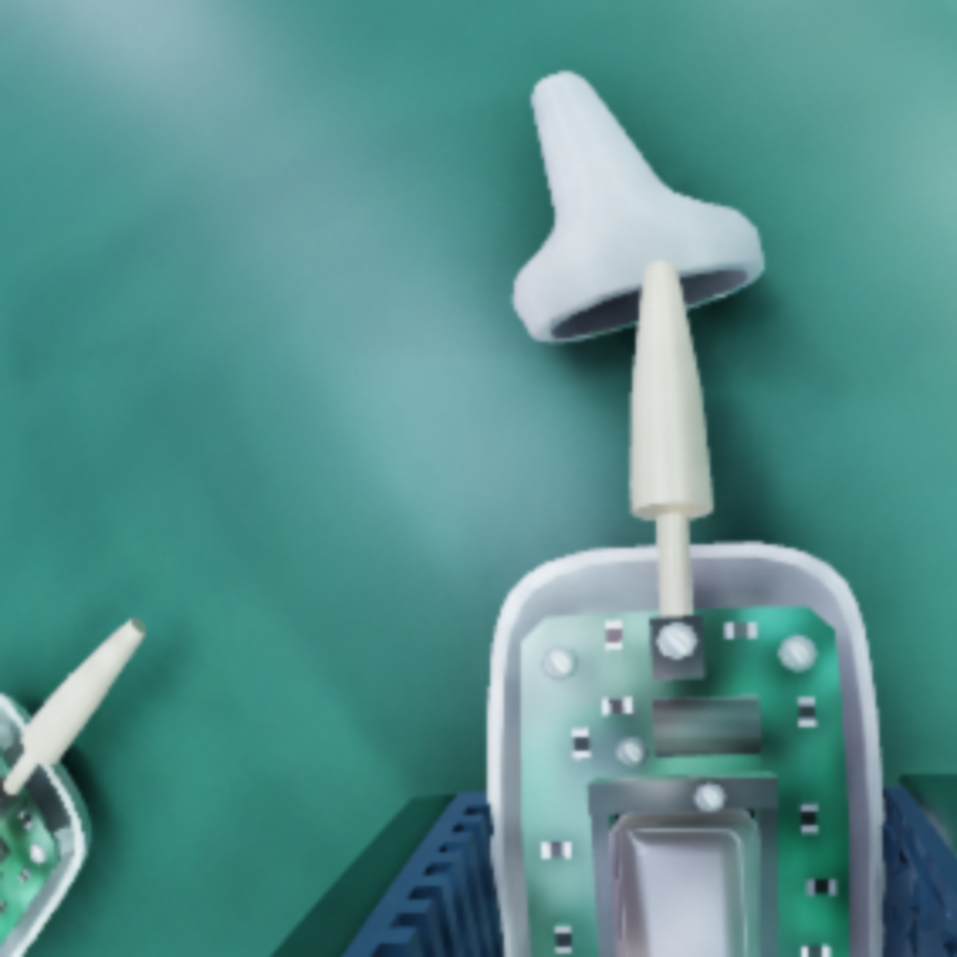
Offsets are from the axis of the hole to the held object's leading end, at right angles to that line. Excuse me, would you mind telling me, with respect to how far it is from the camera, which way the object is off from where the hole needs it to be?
Too near the camera
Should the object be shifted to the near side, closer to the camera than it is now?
No
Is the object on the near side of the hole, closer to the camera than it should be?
Yes
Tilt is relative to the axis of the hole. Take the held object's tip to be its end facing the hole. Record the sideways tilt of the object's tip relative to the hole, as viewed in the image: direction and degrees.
Right, 15°
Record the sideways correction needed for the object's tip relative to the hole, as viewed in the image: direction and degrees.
Left, 15°
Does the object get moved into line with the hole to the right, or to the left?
left
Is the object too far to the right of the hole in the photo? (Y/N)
Y
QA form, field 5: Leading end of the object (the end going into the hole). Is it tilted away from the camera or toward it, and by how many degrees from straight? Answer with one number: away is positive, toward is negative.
9°
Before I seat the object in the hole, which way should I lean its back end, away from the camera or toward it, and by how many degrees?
Away from the camera, by 9 degrees.
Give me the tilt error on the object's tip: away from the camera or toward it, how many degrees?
Away from the camera, 9°
